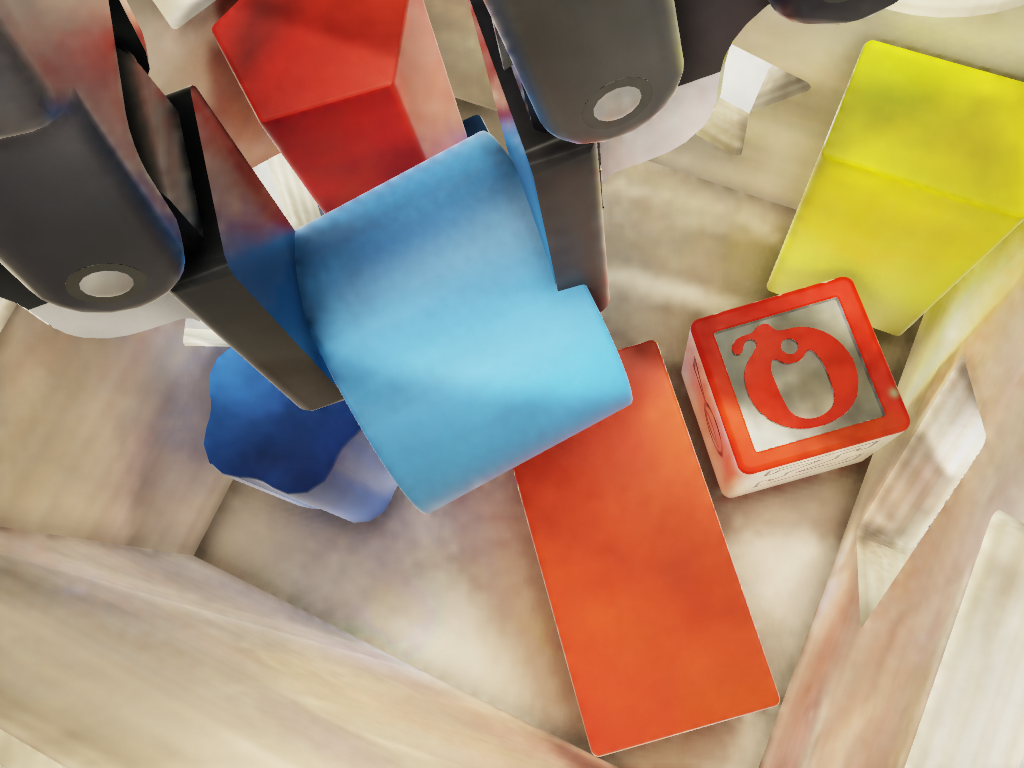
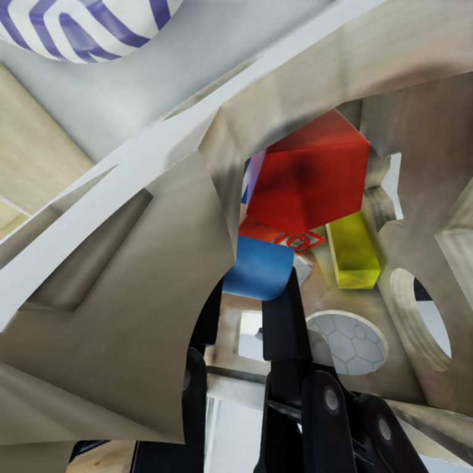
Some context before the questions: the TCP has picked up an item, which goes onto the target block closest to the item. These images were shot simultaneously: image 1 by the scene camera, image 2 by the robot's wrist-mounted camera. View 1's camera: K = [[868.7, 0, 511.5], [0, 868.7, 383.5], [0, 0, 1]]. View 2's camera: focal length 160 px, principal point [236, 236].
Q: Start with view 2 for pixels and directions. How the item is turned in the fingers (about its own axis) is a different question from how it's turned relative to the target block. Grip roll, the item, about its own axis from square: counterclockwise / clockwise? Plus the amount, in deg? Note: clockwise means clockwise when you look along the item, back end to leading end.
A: 11 degrees counterclockwise
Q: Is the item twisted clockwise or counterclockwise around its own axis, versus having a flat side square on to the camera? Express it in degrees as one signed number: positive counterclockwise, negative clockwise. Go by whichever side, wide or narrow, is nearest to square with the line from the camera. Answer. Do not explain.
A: -13
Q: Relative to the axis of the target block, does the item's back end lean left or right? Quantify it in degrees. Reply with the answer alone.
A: 1 degree left
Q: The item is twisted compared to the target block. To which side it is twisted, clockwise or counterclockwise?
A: Counterclockwise
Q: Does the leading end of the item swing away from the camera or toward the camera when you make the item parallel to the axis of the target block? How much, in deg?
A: 4 degrees away
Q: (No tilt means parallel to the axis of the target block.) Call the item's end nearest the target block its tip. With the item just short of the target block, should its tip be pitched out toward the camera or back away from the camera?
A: Back away from the camera
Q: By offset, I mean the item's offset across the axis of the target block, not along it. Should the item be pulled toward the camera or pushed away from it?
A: pushed
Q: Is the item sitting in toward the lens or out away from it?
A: in
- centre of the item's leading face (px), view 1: [455, 321]
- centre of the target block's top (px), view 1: [626, 535]
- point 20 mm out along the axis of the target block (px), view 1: [625, 520]
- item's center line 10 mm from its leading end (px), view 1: [442, 298]
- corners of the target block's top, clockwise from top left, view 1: [488, 386], [656, 335], [785, 706], [592, 760]
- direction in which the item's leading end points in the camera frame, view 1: [0.10, 0.22, 0.97]
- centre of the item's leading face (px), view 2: [246, 260]
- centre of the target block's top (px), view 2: [248, 242]
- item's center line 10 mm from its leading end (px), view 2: [244, 279]
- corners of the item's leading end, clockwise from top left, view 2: [224, 231], [294, 248], [260, 278], [213, 269]
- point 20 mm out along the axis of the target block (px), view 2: [246, 264]
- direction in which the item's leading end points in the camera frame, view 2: [0.13, -0.82, 0.56]
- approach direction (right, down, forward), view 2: [0.11, -0.78, 0.61]
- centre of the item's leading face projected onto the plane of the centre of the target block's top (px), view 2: [250, 213]
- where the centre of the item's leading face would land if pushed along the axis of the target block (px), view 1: [495, 392]
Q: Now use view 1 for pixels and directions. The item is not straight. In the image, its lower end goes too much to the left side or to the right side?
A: left
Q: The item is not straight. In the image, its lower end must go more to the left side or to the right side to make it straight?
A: right
